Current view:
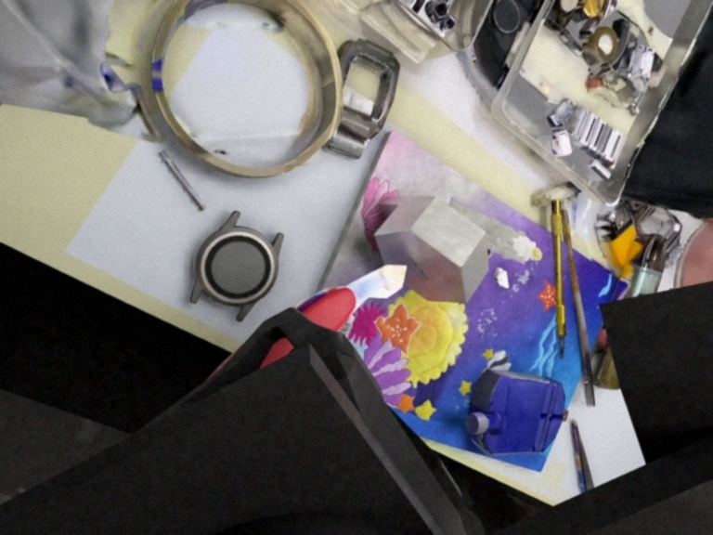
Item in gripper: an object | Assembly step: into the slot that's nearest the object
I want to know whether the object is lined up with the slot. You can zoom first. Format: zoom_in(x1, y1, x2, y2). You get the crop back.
zoom_in(340, 240, 490, 390)
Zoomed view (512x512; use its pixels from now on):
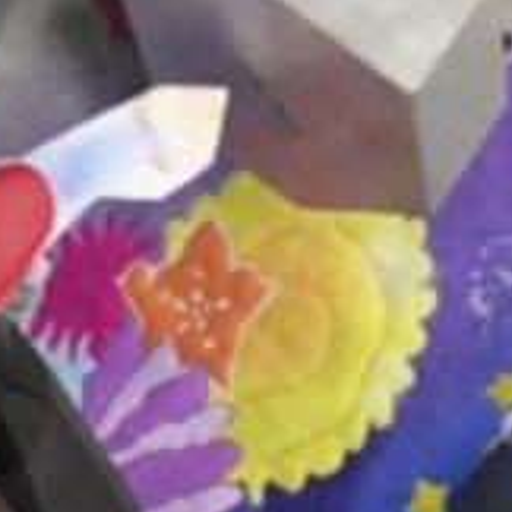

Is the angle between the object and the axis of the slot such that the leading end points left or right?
Right

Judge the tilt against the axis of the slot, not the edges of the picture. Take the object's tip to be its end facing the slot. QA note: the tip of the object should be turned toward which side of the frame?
Left

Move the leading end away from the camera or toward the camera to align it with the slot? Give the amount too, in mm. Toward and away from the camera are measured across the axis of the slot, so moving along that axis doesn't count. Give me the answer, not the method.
Away, 2.4 mm

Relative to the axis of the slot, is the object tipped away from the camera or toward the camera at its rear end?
Toward

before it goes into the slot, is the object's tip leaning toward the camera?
no

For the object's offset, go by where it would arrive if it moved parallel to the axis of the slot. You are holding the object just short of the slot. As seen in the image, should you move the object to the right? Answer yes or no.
Yes
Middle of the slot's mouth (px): (271, 100)
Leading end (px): (227, 89)
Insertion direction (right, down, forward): [0.59, -0.71, 0.39]
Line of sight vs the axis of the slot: 62°
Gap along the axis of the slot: 4.0 mm
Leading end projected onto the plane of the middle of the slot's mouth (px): (243, 68)
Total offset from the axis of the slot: 6.1 mm
